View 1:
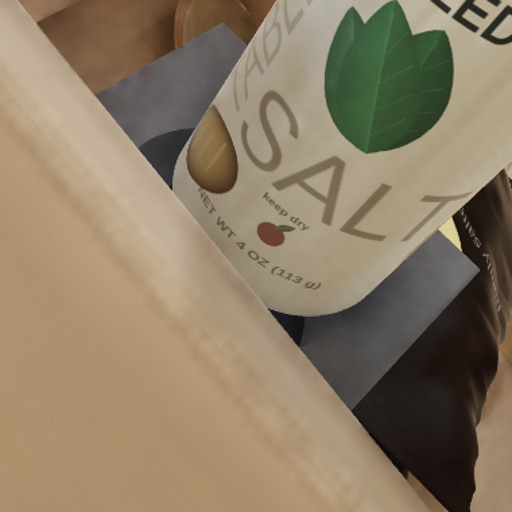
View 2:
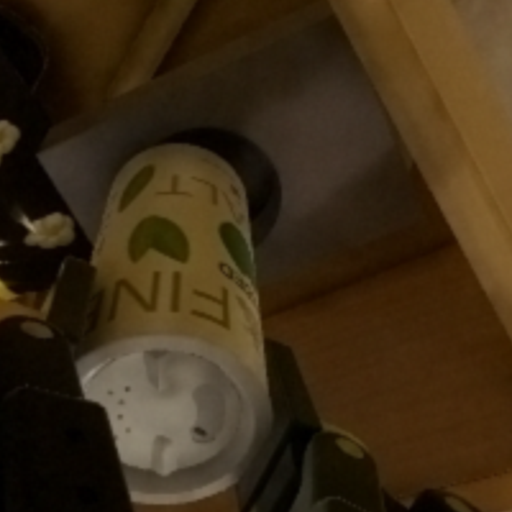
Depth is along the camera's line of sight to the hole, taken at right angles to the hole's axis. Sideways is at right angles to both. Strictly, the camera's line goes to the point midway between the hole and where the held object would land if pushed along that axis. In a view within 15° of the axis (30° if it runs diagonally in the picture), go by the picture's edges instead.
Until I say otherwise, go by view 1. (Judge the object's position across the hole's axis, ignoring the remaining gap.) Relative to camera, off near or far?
Far
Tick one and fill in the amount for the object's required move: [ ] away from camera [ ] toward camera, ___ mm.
Toward camera, 7 mm
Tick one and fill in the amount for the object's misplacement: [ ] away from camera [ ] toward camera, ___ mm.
Away from camera, 7 mm
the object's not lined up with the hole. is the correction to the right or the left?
to the left
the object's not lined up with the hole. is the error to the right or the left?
to the right
